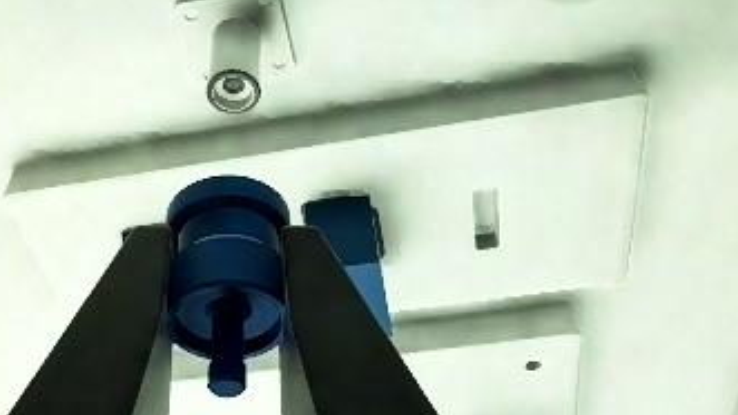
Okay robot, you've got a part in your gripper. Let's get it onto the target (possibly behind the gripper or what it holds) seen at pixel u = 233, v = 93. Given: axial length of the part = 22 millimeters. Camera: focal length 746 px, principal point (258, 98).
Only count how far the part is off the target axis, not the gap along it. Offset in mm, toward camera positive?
3.4 mm
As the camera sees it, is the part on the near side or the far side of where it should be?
the near side
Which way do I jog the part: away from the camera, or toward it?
away
